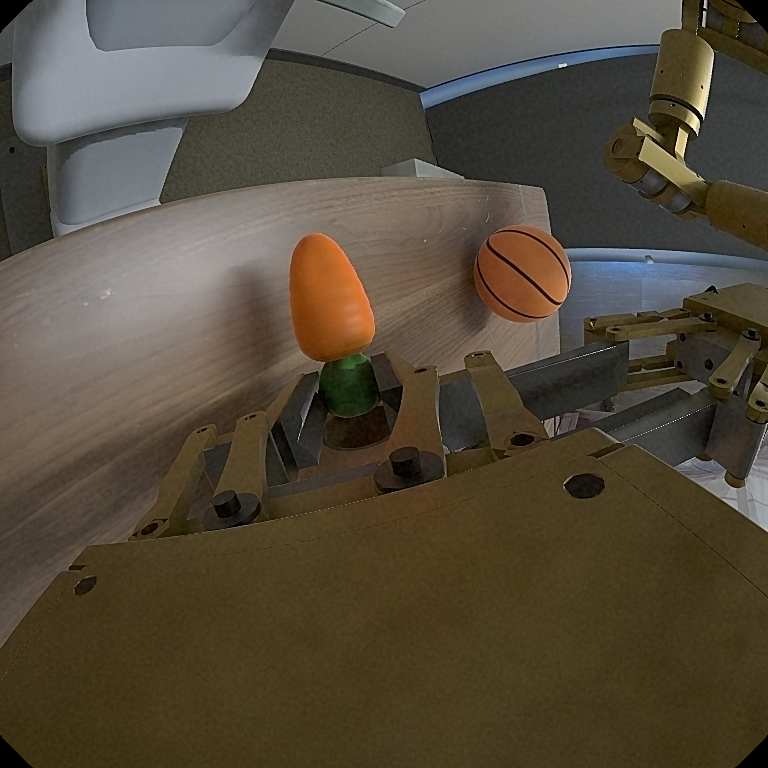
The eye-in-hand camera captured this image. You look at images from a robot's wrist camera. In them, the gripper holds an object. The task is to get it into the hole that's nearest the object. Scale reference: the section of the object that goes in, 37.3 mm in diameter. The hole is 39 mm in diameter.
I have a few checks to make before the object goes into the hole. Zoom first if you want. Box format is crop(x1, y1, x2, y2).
crop(210, 200, 500, 490)
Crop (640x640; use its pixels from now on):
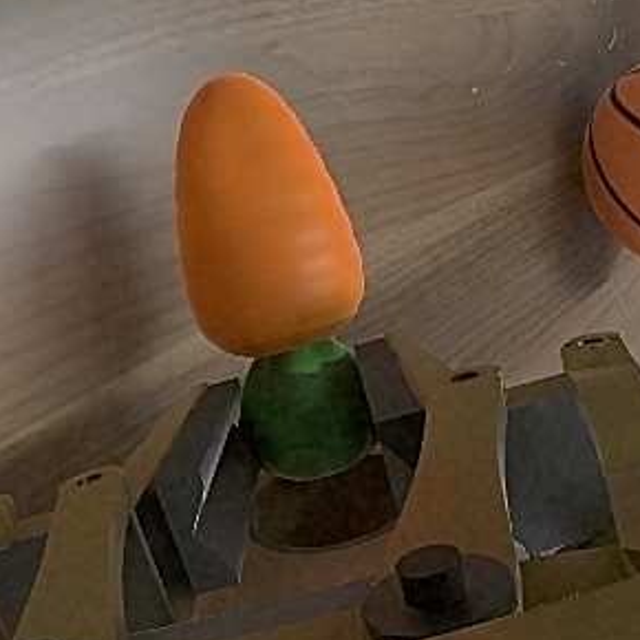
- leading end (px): [326, 472]
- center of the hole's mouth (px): [335, 496]
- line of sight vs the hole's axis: 61°
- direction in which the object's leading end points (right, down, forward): [0.24, 0.95, 0.18]
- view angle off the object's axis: 76°
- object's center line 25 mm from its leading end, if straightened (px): [299, 375]
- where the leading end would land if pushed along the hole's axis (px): [329, 482]

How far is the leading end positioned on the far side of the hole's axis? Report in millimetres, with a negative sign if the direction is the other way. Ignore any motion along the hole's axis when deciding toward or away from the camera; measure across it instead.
7.4

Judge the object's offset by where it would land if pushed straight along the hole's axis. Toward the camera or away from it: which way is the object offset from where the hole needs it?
Away

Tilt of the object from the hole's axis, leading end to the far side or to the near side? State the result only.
near side

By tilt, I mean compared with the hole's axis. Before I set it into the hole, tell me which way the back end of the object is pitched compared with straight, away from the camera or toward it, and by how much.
Away from the camera by 13°
